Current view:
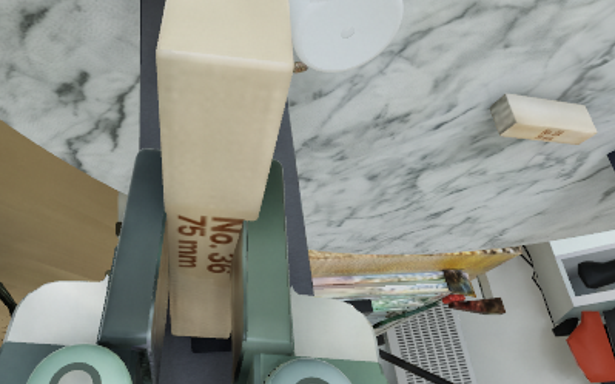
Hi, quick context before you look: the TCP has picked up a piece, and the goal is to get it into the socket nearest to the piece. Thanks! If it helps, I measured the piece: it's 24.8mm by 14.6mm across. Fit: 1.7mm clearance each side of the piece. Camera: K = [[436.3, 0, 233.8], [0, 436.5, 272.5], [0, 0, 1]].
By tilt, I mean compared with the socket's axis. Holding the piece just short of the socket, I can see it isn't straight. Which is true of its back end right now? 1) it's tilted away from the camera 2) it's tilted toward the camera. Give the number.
1

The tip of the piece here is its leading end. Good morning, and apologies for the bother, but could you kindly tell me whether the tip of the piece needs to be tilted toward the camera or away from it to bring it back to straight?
Away

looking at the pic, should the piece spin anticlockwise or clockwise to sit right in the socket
anticlockwise

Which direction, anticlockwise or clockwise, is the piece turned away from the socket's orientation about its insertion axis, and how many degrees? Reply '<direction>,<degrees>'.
clockwise,6

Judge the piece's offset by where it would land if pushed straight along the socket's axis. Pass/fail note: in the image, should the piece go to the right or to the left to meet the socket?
To the right

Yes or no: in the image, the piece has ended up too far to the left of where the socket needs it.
Yes

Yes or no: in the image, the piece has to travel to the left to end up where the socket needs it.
No
